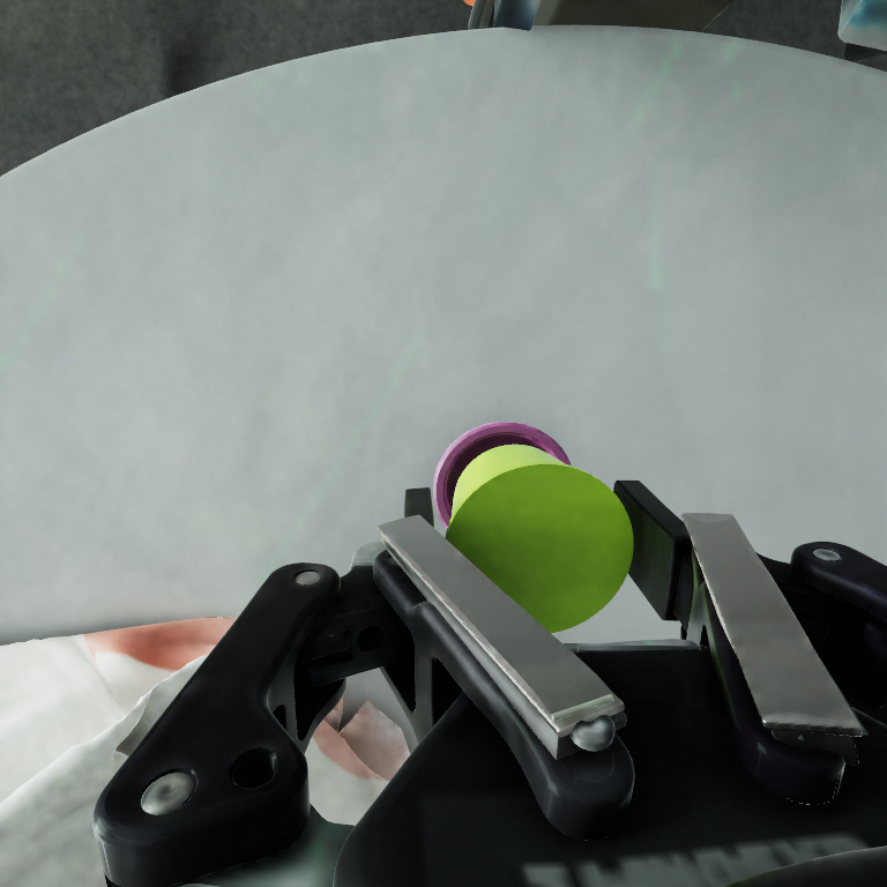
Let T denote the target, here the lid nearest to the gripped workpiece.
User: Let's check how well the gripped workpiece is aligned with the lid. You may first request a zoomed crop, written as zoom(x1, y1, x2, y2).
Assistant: zoom(390, 380, 610, 600)
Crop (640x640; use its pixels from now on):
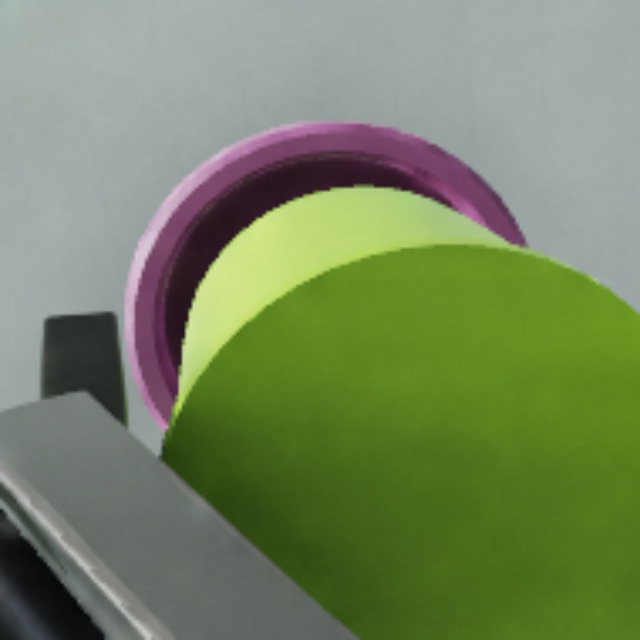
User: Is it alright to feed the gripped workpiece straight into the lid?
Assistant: No. Swing the gripped workpiece's rear end 3 degrees toward the top of the picture, pivoting on its leading end. Move the gripped workpiece 1.2 mm to the right and 1.6 mm toward the bottom of the picture. Then slide it straight in.
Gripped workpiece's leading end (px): (353, 340)
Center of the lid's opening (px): (335, 318)
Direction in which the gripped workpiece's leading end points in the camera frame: [-0.07, -0.19, 0.98]
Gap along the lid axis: 18.6 mm
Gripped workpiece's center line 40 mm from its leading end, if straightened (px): (435, 442)
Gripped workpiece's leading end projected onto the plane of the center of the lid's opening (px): (325, 306)
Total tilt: 3 degrees
